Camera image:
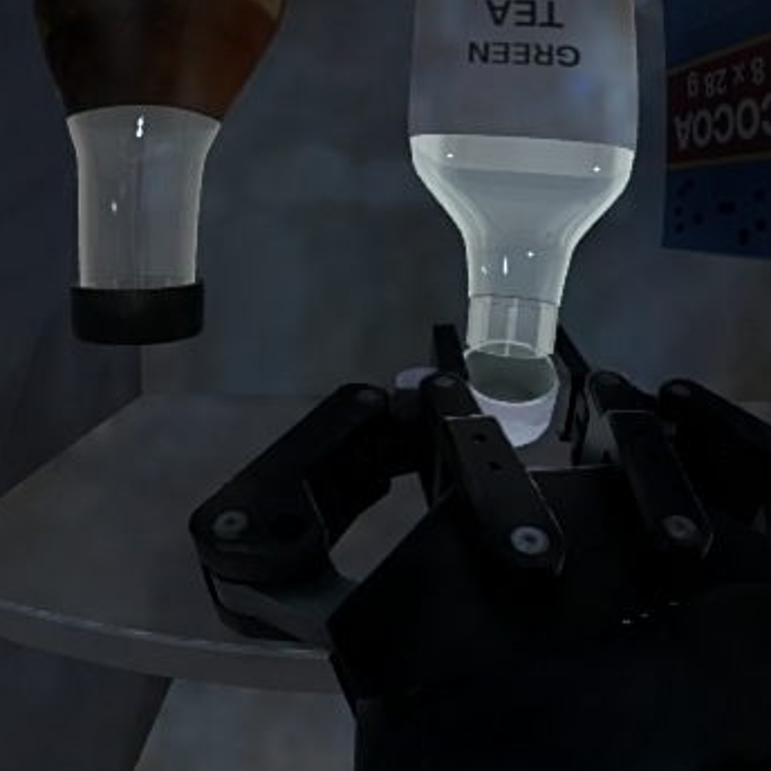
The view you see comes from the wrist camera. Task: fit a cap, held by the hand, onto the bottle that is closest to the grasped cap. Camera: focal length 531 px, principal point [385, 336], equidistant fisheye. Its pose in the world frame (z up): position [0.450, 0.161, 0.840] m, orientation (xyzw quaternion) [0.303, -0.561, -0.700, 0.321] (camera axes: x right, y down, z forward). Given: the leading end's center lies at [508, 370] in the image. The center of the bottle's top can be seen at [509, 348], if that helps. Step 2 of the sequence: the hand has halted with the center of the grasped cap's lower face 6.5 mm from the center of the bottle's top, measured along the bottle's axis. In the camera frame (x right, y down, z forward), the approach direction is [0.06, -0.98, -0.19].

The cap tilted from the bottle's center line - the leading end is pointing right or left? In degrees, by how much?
Right, 2.4 degrees
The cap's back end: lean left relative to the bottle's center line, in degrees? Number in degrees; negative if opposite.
2.4
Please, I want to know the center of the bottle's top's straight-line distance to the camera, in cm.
15.3 cm
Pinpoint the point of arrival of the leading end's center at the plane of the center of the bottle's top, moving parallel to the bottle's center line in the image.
[511, 348]
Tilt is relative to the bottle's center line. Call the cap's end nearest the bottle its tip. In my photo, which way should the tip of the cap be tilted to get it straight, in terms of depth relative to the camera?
Away from the camera
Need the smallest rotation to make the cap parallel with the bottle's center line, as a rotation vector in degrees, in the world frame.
[12, 22, 0]
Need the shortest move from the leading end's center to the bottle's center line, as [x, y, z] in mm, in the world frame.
[0.1, 0.5, 0.0]
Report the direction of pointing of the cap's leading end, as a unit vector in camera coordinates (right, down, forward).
[-0.01, -0.81, -0.58]
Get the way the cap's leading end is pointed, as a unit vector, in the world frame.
[0.37, -0.21, -0.90]
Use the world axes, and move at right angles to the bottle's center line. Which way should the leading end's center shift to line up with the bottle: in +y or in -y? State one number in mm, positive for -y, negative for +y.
-0.5
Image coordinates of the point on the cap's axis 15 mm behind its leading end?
[502, 408]
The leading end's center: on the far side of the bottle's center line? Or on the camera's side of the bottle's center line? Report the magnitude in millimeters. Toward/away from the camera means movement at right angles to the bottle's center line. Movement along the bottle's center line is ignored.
Can't tell exactly from this view: somewhere between 7.0 mm to the camera's side and 7.0 mm to the far side. I'd look again from closer, or from another side.
